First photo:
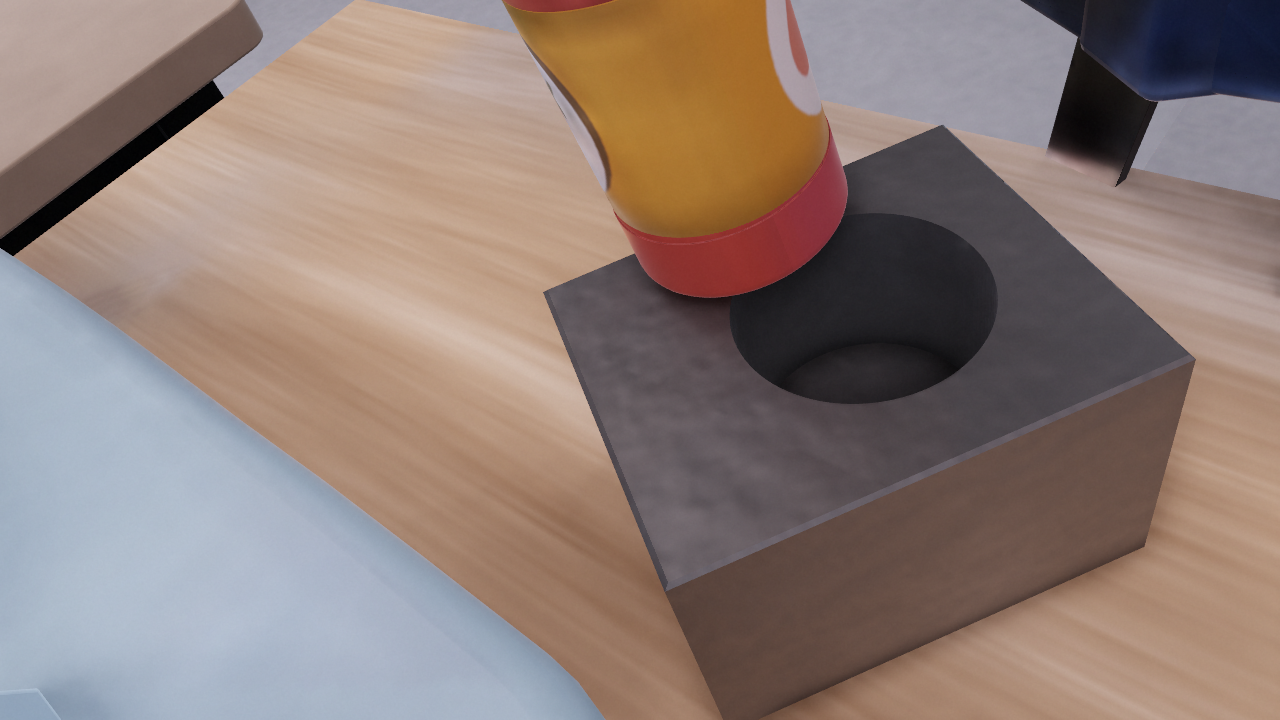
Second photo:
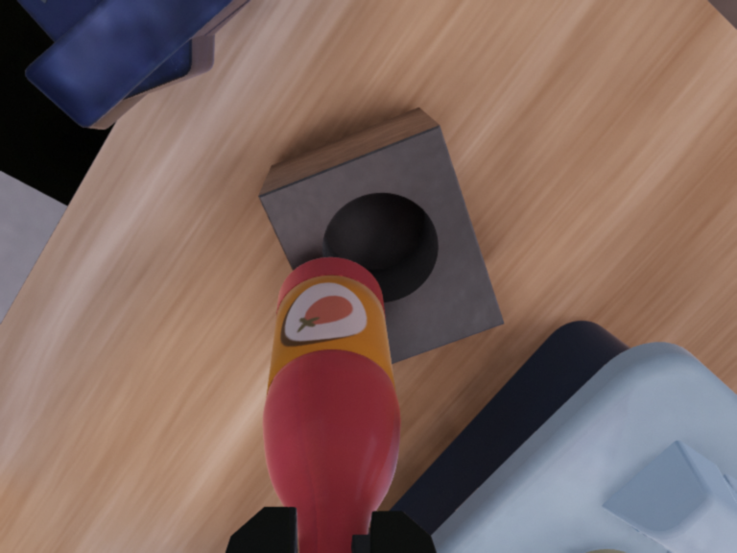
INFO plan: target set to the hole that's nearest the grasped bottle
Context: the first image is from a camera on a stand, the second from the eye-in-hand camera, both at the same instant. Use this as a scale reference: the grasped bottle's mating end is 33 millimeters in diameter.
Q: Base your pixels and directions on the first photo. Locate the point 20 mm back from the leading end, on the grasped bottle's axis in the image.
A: (698, 117)
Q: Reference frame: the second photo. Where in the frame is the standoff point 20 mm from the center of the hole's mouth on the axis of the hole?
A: (385, 273)
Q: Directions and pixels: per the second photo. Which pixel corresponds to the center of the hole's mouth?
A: (380, 249)
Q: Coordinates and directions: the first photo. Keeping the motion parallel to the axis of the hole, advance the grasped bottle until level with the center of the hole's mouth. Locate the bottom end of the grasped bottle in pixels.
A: (746, 241)
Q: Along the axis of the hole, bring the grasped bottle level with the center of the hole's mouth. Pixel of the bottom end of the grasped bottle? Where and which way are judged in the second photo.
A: (330, 295)
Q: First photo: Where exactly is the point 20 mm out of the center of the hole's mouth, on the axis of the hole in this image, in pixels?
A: (847, 190)
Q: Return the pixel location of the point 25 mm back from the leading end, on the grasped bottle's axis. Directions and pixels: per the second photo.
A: (330, 348)
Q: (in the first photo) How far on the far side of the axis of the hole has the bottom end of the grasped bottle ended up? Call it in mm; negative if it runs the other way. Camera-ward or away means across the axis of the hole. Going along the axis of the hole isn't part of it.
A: 17
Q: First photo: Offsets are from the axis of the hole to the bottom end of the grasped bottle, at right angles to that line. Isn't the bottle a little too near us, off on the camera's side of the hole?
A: No
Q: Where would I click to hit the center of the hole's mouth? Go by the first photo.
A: (858, 300)
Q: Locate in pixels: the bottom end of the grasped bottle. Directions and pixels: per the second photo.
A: (330, 300)
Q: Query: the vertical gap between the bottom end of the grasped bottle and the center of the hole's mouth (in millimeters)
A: 4
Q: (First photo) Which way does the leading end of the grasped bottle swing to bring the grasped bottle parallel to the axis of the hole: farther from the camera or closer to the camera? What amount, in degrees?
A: 0 degrees
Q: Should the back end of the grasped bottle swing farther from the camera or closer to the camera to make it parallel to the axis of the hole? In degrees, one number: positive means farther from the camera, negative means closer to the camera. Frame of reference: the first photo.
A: 0
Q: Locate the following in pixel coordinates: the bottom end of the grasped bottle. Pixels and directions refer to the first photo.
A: (741, 221)
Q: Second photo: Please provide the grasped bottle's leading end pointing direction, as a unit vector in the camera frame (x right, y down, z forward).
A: [-0.06, -0.50, 0.86]
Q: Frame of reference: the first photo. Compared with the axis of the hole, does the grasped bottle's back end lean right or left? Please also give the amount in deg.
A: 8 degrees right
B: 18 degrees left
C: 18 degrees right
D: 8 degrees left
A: D
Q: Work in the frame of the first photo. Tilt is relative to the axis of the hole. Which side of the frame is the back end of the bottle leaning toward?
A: Left
